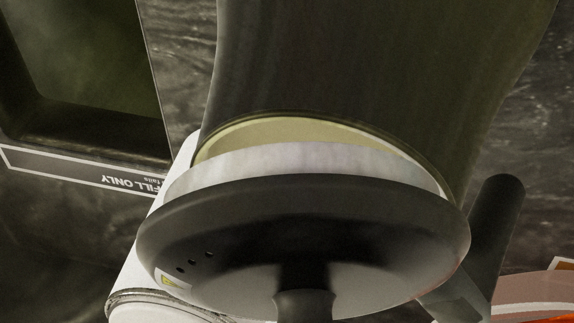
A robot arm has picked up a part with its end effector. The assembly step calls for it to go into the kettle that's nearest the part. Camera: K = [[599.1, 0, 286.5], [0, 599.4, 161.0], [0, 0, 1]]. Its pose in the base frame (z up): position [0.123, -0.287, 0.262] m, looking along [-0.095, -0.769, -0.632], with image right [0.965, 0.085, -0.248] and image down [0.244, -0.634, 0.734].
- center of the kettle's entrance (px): (316, 213)
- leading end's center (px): (301, 209)
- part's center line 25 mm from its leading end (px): (304, 307)
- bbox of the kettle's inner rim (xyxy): [198, 121, 447, 282]
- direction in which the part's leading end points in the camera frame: [-0.02, -0.88, 0.48]
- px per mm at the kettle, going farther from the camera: 1.9
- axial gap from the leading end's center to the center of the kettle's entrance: 16.1 mm
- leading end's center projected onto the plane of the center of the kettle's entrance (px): (315, 162)
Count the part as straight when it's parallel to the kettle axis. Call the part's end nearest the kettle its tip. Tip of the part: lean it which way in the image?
Right
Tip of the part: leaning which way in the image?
Left
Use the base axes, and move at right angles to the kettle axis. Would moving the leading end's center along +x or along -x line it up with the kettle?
+x
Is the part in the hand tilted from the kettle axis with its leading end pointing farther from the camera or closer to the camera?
closer
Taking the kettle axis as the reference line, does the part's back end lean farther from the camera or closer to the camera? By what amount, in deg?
farther, 10.3 deg
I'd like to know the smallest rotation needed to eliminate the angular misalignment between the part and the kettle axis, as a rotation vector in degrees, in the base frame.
[-11, -16, 0]
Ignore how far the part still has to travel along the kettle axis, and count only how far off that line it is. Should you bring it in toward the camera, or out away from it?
Out away from it
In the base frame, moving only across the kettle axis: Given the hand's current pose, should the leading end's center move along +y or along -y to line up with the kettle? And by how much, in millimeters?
-y, 22.6 mm
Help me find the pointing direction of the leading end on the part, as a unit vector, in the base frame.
[-0.28, 0.18, -0.94]
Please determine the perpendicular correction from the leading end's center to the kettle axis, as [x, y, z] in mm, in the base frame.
[3.3, -22.6, 0.0]
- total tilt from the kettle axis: 19.5 deg
